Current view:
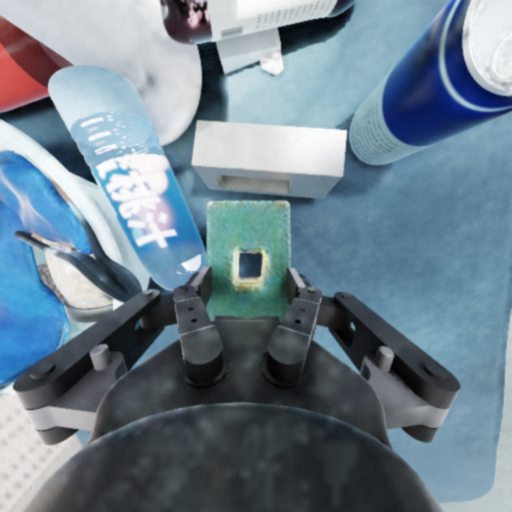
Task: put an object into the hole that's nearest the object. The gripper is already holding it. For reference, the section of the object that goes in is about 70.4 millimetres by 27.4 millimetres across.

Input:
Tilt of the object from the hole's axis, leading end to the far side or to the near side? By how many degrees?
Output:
4 degrees to the near side

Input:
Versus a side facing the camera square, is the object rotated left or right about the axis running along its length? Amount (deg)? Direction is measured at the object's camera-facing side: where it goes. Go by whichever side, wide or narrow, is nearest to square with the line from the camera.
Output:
1 degree left

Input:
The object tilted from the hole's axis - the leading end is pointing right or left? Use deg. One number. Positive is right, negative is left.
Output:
-6

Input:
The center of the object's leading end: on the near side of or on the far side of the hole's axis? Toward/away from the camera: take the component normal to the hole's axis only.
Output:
near side

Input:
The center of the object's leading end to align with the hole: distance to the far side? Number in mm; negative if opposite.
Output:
10.2
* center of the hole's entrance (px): x=253, y=184
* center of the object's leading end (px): x=249, y=203
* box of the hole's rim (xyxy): [213, 174, 292, 193]
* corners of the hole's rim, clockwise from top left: x=213, y=174, x=292, y=180, x=288, y=193, x=220, y=188
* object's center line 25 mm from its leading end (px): x=249, y=231
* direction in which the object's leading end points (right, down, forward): [0.00, -1.00, -0.04]
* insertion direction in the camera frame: [0.10, -0.99, 0.04]
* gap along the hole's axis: 22.5 mm
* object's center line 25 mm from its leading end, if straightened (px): x=246, y=231
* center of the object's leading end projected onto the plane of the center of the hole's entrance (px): x=251, y=179
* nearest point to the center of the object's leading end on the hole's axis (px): x=250, y=207
